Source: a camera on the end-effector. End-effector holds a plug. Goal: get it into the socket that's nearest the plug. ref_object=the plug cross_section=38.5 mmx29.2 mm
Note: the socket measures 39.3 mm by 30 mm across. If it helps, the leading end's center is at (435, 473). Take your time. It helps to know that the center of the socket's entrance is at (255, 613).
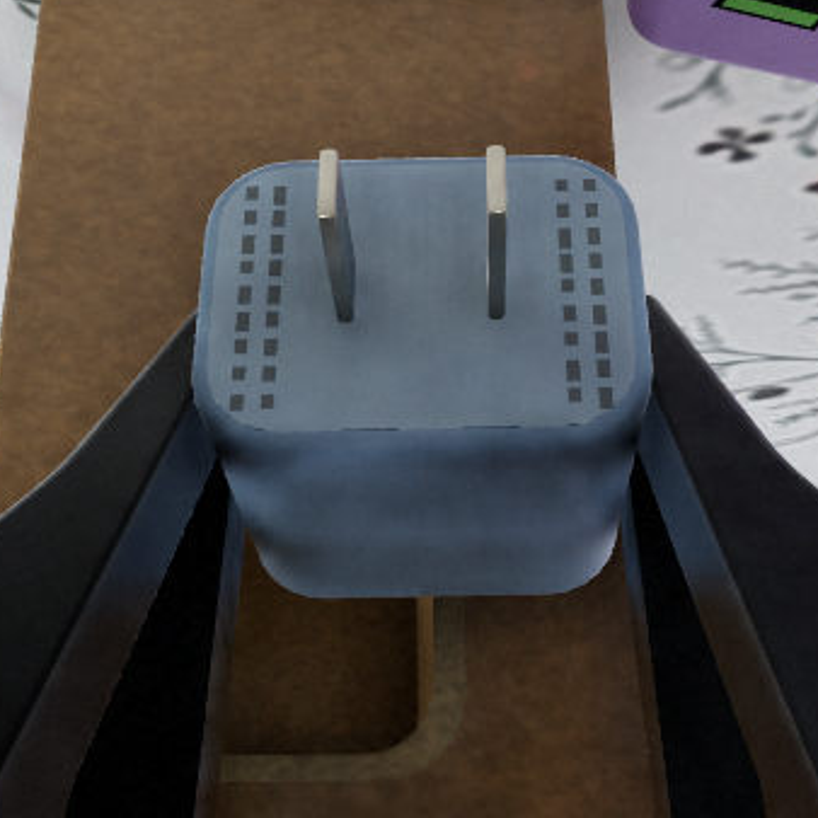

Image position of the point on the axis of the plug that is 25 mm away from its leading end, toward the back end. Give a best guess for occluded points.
(426, 366)

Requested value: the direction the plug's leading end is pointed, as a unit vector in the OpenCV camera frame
[0.02, 0.49, 0.87]

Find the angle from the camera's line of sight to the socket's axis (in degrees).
12

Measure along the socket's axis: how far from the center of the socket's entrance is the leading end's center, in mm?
Unclear when looking along the axis: probably 0 to 12 mm. A look from the side would help.

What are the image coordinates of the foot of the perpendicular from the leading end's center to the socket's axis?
(252, 599)

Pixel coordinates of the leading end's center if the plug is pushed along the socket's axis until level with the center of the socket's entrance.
(430, 492)

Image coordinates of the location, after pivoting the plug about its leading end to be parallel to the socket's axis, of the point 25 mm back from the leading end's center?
(455, 393)

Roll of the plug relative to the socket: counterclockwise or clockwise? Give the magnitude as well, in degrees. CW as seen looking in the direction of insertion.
1° clockwise

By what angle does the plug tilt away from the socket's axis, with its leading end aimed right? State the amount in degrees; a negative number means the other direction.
6

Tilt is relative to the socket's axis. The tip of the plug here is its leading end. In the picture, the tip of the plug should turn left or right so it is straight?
left

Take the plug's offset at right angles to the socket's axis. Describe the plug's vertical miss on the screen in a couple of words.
Too far up

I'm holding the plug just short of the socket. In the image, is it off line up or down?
up

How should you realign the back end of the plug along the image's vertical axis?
Tilt it down

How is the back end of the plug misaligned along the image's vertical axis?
Tilted up
